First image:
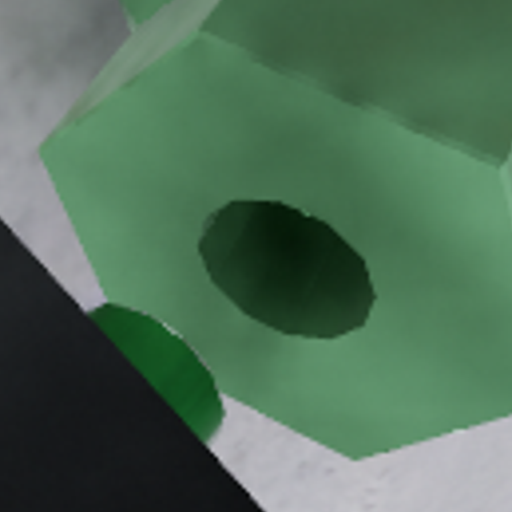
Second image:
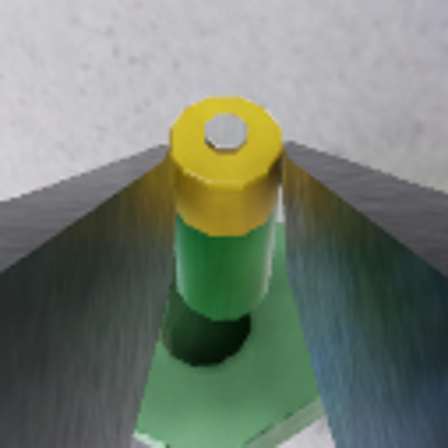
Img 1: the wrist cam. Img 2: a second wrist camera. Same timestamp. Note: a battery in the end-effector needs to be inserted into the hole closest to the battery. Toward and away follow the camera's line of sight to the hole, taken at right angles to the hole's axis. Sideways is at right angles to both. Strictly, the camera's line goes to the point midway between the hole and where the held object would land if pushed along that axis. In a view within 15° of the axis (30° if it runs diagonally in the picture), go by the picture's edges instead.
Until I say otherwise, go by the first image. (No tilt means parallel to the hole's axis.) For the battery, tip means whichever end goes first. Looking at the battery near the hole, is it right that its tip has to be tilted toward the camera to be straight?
No
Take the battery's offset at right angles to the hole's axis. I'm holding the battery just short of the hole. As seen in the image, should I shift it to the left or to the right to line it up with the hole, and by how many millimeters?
To the right, 6 mm
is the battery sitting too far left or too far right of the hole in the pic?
too far left
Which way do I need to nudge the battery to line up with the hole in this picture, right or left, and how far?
Right, 6 mm
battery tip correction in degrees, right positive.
-10
